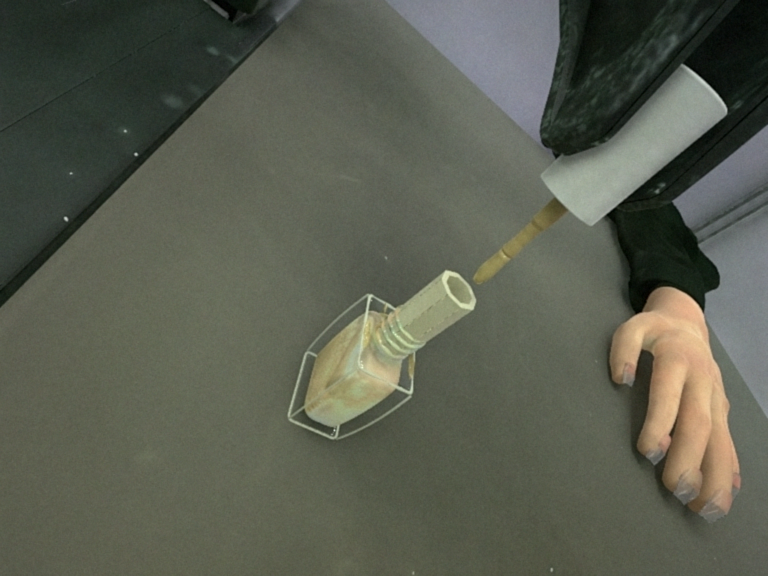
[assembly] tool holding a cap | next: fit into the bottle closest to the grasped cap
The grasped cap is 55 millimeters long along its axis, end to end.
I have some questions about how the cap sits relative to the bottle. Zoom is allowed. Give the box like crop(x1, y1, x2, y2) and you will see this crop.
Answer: crop(430, 180, 620, 370)
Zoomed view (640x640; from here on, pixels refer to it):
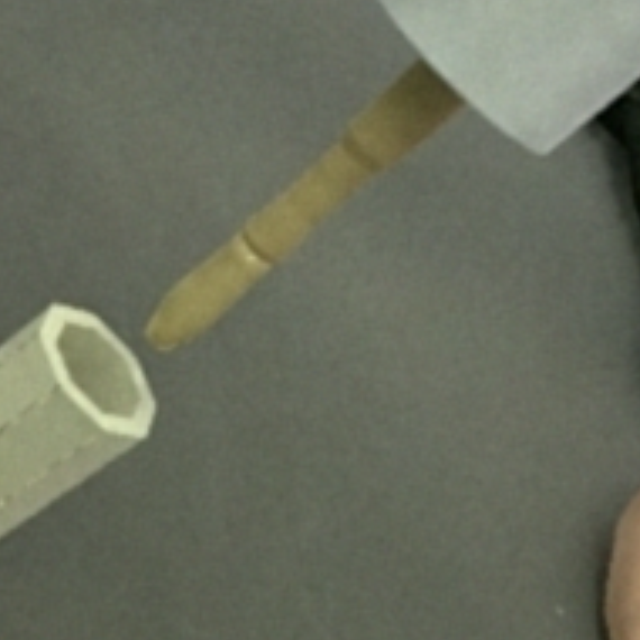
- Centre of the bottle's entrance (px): [99, 370]
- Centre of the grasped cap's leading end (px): [155, 339]
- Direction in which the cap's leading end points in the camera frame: [-0.58, 0.62, 0.53]
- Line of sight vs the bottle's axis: 62°
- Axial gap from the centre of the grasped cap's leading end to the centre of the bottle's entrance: 2.0 mm
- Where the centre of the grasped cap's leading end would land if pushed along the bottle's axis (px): [135, 354]
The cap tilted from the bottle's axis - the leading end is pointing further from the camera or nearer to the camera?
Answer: Nearer
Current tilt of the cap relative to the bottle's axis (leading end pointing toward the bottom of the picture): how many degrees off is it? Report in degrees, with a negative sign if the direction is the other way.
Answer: 5
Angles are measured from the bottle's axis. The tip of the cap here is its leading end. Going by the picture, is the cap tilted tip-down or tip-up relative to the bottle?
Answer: tip-down
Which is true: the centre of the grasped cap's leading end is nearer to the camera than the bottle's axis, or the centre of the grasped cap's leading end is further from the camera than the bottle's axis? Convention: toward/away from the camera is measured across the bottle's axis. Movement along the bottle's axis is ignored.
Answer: Further
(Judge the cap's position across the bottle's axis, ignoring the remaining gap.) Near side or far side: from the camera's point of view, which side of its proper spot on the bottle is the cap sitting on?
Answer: Far side
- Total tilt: 6°
